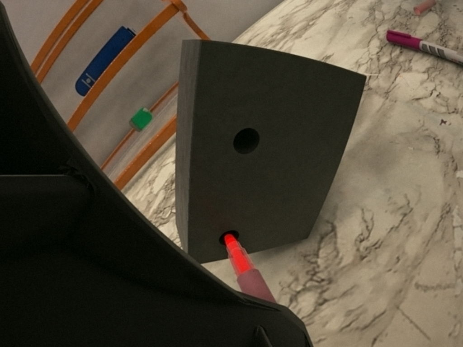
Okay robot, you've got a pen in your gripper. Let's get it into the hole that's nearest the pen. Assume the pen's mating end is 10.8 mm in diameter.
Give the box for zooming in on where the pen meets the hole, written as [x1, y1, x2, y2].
[180, 190, 290, 300]
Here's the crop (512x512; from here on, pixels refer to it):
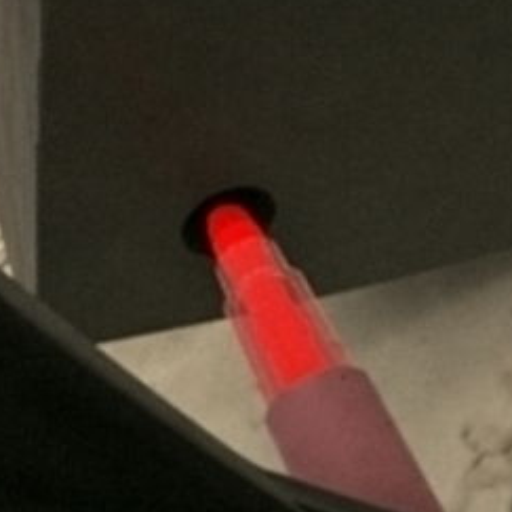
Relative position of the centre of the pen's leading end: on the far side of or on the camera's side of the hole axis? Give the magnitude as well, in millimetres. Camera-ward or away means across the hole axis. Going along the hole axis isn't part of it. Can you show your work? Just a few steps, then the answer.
Leading end at (222, 208), hole at (229, 222)
Gap along the axis ≈ 2.8 mm
Pushed straight in, it lands at (213, 191)
Its miss has a component of 34.7 px towards the camera
Scale that way ≈ 5.47 px/mm
Offset = 34.7 / 5.47 = 6.3 mm
So: camera's side, 6.3 mm
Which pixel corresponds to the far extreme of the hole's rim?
(242, 248)
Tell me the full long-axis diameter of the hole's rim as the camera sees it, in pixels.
101 px
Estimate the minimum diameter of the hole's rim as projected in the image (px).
61 px
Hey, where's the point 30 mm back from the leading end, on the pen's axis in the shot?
(334, 432)
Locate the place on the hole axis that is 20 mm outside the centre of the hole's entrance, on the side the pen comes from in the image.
(296, 357)
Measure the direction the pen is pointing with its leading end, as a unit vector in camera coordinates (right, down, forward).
[-0.35, -0.52, 0.78]
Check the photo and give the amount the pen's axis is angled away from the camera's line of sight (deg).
51°
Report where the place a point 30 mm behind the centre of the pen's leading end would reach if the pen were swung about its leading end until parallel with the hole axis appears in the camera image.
(335, 433)
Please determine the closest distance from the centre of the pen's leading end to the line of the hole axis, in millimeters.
6.3 mm
